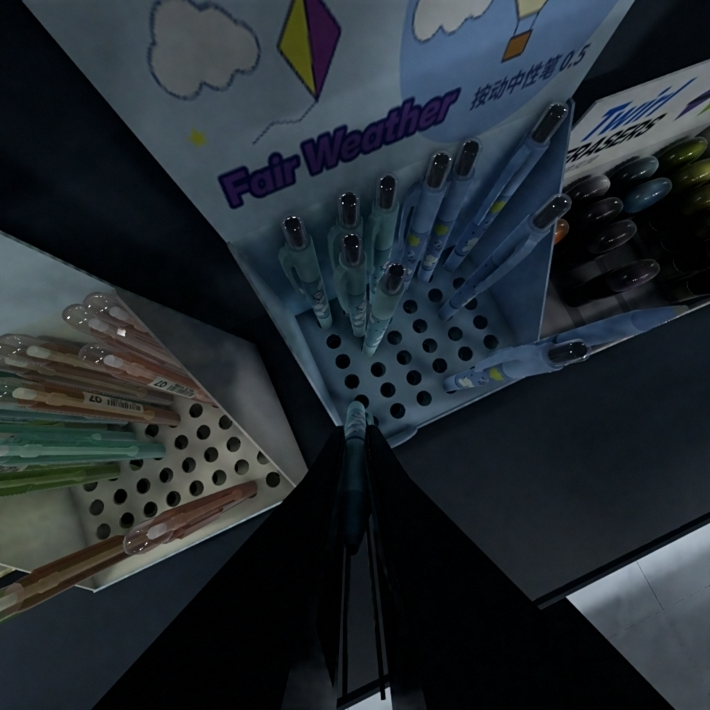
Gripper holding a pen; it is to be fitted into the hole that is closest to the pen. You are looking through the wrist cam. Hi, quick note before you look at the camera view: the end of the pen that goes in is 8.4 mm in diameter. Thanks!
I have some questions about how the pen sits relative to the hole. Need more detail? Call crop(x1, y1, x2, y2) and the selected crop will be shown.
crop(290, 350, 390, 450)
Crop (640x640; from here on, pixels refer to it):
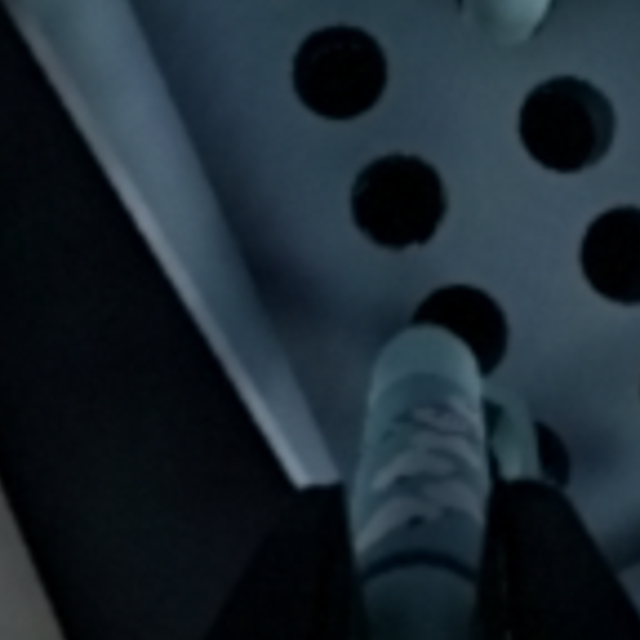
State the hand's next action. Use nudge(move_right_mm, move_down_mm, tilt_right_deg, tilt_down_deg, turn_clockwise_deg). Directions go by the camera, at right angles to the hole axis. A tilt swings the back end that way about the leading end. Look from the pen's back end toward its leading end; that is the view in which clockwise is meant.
nudge(3.8, -2.2, 0, -6, 0)
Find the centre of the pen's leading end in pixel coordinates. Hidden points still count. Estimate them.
(426, 355)
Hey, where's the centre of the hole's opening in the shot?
(459, 334)
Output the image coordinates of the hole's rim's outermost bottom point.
(459, 385)
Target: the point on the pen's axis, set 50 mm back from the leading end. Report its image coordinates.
(422, 471)
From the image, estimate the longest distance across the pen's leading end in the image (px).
72 px
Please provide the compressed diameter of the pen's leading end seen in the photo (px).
70 px
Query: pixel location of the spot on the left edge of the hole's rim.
(408, 334)
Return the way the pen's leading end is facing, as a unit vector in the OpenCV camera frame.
[0.01, 0.00, 1.00]
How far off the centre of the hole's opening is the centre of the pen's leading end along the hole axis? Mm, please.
Hard to tell from nearly end-on: probably 0 to 11 mm. A side view would settle it.
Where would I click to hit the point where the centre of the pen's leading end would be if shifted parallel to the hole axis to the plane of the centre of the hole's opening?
(426, 353)
